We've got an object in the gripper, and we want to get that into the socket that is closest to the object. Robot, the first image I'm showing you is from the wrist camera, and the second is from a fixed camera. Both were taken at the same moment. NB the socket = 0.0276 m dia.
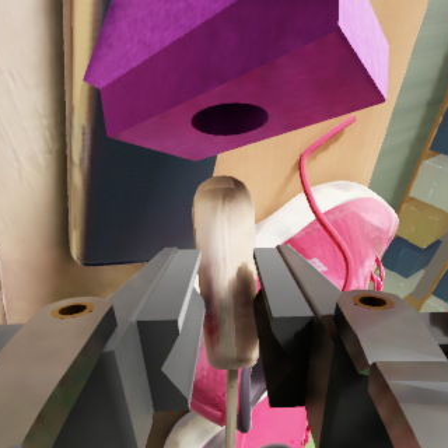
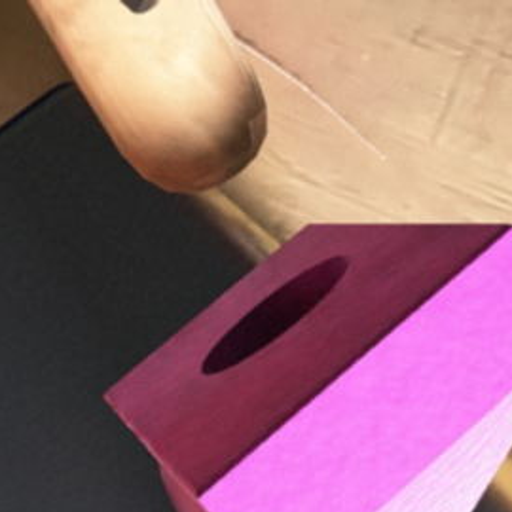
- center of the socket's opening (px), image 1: (229,121)
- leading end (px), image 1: (221,179)
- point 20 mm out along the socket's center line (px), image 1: (233,182)
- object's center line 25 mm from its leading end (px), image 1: (225,251)
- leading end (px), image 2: (227,176)
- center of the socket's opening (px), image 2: (274,313)
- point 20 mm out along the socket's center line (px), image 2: (189,207)
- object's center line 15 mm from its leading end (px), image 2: (171,85)
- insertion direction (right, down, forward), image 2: [0.59, 0.76, 0.28]
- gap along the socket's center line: 20.0 mm
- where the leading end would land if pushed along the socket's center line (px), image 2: (310,283)
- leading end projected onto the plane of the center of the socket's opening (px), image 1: (216,115)

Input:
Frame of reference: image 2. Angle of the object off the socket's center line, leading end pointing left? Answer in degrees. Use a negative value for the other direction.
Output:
6

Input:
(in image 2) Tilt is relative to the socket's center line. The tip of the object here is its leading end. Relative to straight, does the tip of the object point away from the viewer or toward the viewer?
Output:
away

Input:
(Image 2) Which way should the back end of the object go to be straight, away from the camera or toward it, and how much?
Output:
Away from the camera, 3 degrees.

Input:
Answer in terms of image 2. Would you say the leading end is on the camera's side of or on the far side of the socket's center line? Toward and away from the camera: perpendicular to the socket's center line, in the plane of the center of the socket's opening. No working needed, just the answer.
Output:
far side

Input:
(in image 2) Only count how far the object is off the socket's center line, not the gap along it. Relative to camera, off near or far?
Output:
Far
